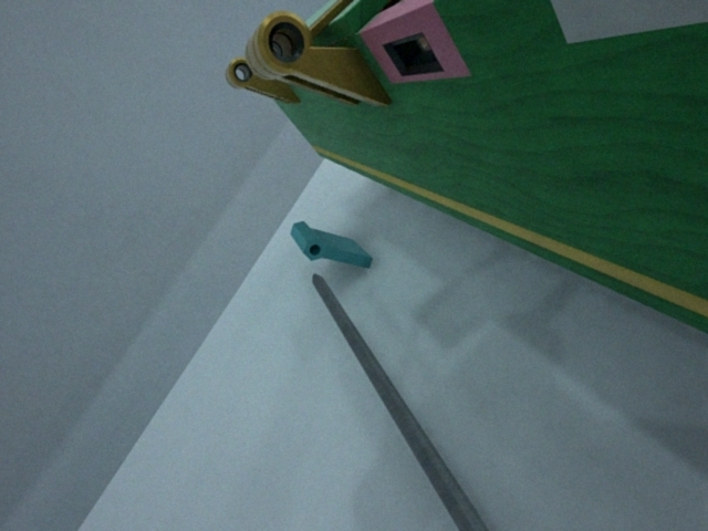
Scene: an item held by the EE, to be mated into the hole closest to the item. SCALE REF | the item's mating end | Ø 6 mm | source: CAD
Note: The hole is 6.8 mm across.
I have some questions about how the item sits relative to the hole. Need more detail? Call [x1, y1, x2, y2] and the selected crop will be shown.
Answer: [230, 220, 350, 340]
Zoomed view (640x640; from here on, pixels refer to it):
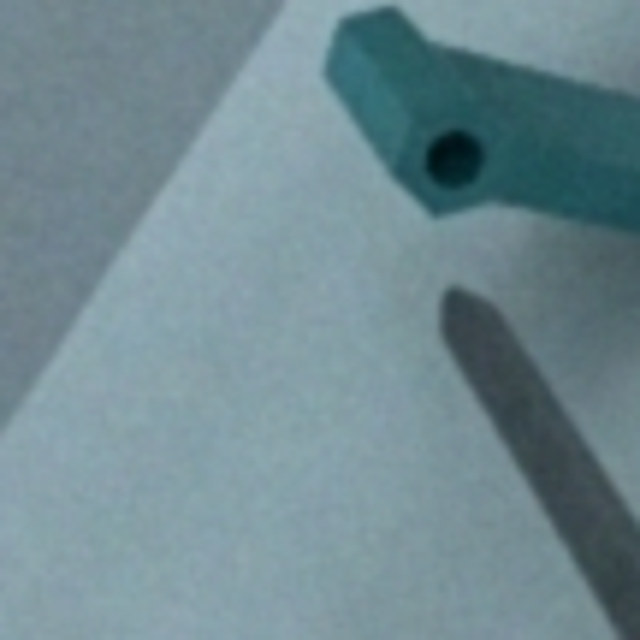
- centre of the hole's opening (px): [455, 159]
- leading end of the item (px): [452, 296]
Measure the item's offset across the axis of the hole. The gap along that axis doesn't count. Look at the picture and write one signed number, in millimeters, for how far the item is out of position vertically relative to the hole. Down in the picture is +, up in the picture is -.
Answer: +1 mm
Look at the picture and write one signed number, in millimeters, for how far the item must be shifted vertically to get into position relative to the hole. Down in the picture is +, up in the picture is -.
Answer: -1 mm
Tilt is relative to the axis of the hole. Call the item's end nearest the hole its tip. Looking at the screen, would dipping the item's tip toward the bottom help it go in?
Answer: Yes
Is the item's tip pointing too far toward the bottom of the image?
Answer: No
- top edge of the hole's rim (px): [453, 130]
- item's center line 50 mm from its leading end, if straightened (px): [611, 542]
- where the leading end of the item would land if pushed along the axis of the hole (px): [377, 181]
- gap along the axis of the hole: 34 mm
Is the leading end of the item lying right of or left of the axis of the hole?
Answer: left
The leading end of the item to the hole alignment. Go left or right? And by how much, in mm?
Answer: right, 9 mm
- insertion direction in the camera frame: [-0.32, -0.35, 0.88]
